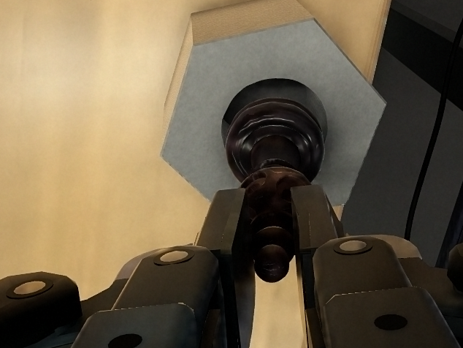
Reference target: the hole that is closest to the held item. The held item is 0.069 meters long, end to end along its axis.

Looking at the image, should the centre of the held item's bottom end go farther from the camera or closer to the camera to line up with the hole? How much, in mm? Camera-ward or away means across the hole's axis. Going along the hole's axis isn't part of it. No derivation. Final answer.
2.1 mm closer
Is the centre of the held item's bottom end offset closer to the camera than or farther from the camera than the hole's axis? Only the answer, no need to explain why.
farther
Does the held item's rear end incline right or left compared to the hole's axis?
left
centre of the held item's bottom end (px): (275, 141)
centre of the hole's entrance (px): (275, 129)
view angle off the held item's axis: 21.8°
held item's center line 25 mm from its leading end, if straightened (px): (287, 175)
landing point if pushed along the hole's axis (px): (273, 137)
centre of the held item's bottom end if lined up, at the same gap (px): (276, 133)
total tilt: 7.8°
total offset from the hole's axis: 2.4 mm
